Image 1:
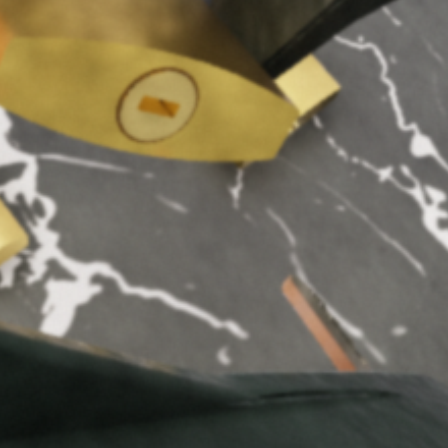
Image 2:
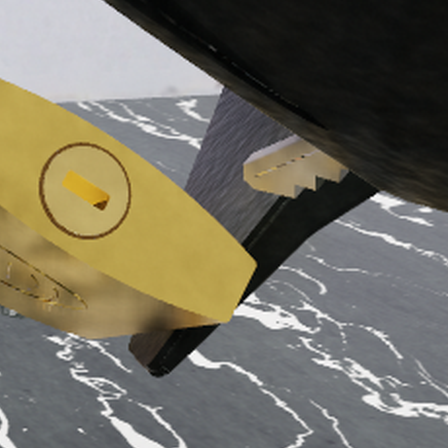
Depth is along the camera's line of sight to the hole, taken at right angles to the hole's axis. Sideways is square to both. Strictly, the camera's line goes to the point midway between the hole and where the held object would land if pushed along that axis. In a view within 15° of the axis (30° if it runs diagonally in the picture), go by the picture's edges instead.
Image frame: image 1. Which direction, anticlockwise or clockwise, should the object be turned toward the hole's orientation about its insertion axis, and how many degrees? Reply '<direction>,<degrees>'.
anticlockwise,11

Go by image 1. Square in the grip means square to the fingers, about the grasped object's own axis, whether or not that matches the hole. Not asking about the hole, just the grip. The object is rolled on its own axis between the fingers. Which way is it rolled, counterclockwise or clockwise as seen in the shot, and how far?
Clockwise, 10°

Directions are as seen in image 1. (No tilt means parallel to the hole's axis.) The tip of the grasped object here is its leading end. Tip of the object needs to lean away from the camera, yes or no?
No

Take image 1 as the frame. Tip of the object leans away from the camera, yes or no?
Yes

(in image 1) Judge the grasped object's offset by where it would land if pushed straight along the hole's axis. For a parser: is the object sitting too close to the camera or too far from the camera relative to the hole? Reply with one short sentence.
It is too far from the camera.

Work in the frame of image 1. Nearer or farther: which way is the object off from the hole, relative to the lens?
Farther
